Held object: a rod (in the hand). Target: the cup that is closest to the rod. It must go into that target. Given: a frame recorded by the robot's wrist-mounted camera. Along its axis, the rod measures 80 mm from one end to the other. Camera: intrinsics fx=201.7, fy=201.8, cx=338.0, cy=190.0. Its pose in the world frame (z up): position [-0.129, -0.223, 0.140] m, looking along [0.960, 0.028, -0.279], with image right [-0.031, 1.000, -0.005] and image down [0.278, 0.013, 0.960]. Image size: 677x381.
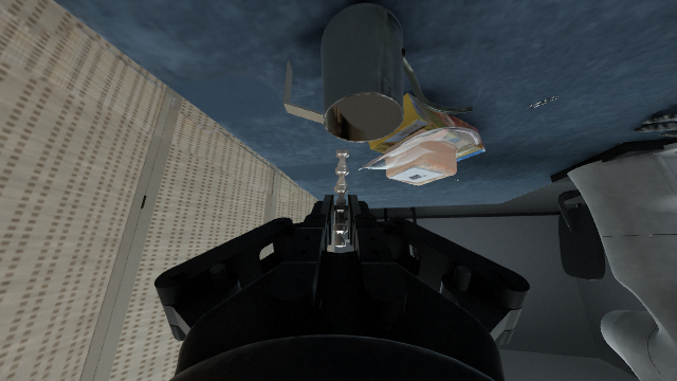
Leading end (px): (342, 151)
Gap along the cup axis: 19 mm
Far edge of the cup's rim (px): (361, 141)
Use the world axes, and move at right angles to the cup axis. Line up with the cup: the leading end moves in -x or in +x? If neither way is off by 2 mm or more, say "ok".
-x
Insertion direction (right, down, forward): [0.00, -0.96, 0.28]
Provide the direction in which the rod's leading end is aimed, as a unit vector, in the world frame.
[-0.01, 0.03, -1.00]
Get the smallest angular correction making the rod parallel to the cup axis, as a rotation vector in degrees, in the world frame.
[-1, 0, 0]
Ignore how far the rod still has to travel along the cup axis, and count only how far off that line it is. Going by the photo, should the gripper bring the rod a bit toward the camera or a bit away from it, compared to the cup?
A bit toward the camera, 13 mm.
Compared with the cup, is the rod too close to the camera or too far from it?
Too far
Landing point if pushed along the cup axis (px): (342, 131)
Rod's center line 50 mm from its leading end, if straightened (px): (342, 207)
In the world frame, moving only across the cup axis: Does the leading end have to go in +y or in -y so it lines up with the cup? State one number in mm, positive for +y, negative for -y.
16
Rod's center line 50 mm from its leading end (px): (341, 207)
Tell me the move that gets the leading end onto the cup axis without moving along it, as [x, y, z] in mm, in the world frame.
[-14.4, 16.0, 0.0]
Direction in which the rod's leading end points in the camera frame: [0.03, -0.96, 0.27]
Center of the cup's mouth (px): (362, 122)
